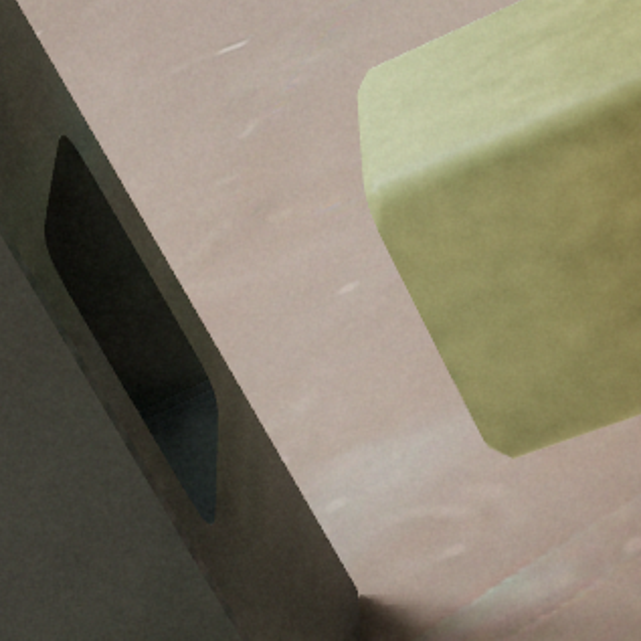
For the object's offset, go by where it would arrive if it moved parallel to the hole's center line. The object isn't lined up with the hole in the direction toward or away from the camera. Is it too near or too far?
Too far
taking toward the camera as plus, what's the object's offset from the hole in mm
-12.0 mm
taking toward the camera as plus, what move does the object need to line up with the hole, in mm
+12.0 mm
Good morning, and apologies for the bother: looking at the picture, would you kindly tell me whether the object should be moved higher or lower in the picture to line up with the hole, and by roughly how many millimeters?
Higher, by 7.9 mm
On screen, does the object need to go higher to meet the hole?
Yes
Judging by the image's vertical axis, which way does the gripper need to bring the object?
Up
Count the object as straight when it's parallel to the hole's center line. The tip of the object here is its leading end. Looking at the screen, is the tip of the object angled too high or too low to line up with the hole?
Too high
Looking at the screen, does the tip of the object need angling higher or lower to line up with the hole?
Lower
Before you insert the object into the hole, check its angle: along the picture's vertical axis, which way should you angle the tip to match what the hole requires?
Down
